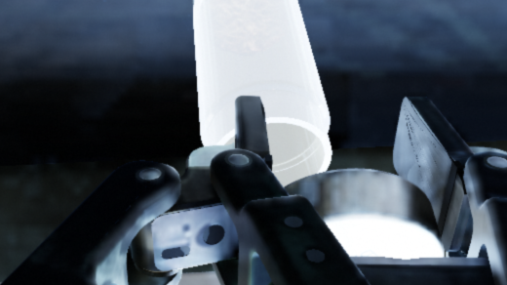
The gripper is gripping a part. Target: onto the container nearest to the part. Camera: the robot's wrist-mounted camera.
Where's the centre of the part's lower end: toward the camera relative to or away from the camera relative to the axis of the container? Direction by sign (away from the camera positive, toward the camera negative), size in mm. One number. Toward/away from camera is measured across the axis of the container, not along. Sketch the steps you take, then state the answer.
Leading end at x=341, y=223, container at x=270, y=161
Gap along the axis ≈ 36.0 mm
Pushed straight on, it lands at x=316, y=124
Its miss has a component of 27.0 px toward the camera
Scale that way ≈ 2.25 px/mm
Offset = 27.0 / 2.25 = 12.0 mm
Answer: -12.0
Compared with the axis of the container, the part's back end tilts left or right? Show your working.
Leading end at x=341, y=223
10 mm back along its center line: x=347, y=257
If it were straight, that would be at x=350, y=257
The difference has a component of 3.1 px left
At about 4.21 px/mm, that's 3.1 / 4.21 = 0.7 mm
Its back end leans asin(0.7 / 10) = 4° that way, so its leading end points right
Answer: Left
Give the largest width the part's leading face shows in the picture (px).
178
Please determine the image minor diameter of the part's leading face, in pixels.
100
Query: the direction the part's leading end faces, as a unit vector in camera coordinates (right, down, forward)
[0.02, -0.74, 0.67]
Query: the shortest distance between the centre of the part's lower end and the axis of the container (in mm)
19.9
